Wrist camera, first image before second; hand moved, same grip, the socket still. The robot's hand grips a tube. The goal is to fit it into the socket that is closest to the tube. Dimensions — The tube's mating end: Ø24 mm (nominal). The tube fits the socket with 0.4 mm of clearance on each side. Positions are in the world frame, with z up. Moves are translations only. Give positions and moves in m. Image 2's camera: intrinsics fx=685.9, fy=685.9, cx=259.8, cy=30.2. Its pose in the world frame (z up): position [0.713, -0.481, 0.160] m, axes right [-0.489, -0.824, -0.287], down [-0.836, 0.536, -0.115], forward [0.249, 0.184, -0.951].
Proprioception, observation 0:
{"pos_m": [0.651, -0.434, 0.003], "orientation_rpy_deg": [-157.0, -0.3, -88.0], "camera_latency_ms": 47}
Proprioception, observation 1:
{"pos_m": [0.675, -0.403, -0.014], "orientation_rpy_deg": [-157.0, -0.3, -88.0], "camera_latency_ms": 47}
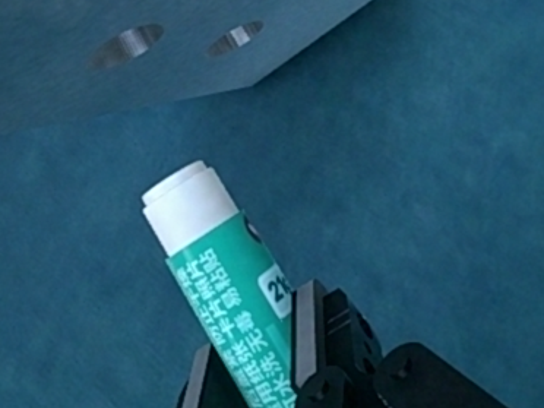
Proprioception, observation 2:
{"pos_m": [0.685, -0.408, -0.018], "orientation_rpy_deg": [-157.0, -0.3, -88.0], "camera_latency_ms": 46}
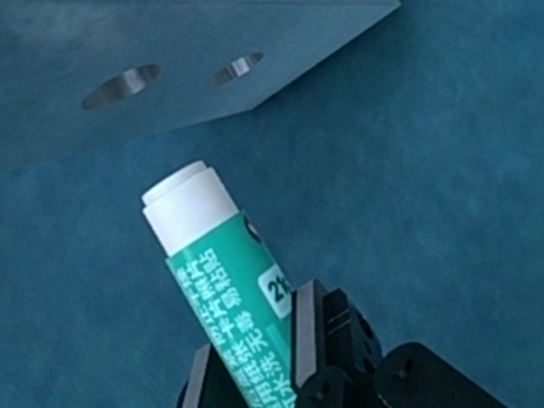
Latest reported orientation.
[-157.0, -0.3, -88.0]
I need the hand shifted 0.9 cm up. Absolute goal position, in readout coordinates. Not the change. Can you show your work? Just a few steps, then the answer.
Now at [0.685, -0.408, -0.018]
Move by [0.000, 0.000, 0.009]
x: 0.685 + 0.000 = 0.685
y: -0.408 + 0.000 = -0.408
z: -0.018 + 0.009 = -0.009
Final answer: [0.685, -0.408, -0.009]
